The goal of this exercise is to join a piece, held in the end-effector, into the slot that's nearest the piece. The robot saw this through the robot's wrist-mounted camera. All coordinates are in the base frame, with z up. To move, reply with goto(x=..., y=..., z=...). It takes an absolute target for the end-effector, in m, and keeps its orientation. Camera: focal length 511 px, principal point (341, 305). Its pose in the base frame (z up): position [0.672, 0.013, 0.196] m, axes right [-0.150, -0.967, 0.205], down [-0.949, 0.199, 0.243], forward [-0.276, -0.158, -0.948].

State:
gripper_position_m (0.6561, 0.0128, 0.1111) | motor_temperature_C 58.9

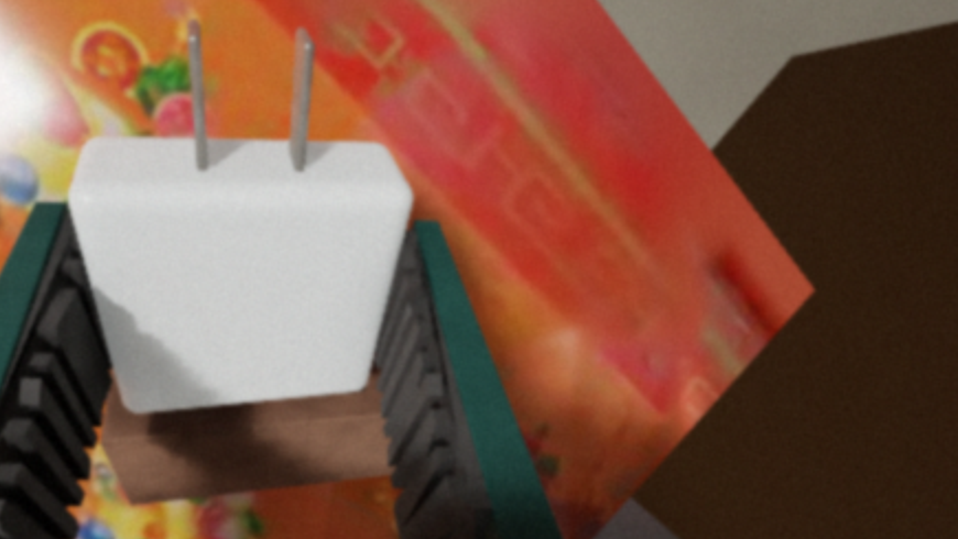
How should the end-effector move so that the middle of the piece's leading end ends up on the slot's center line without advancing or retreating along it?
goto(x=0.6600, y=0.0088, z=0.1045)
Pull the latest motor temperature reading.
58.9 C
